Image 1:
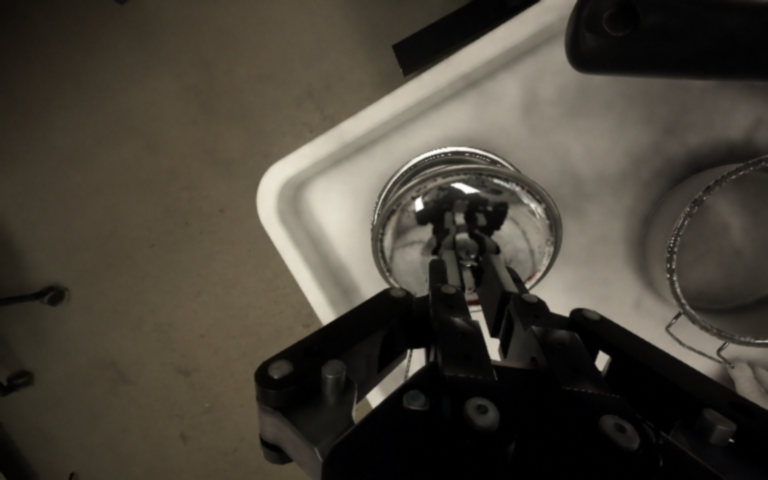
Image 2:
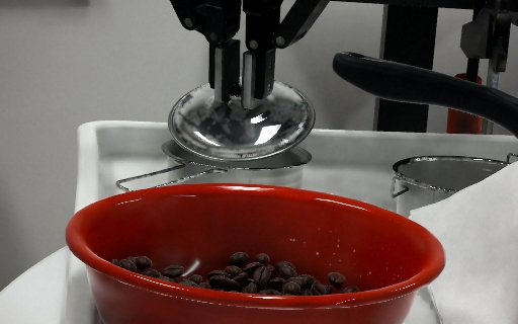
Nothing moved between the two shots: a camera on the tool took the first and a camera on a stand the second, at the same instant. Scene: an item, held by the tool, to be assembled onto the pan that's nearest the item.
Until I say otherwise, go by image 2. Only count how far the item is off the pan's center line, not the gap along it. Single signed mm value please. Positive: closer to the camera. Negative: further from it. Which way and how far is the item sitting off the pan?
4.3
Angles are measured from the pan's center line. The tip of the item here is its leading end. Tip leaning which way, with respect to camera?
Away from the camera.
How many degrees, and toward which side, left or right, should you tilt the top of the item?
6 degrees, right
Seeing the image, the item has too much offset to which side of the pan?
The right
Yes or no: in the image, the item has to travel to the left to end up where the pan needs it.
Yes
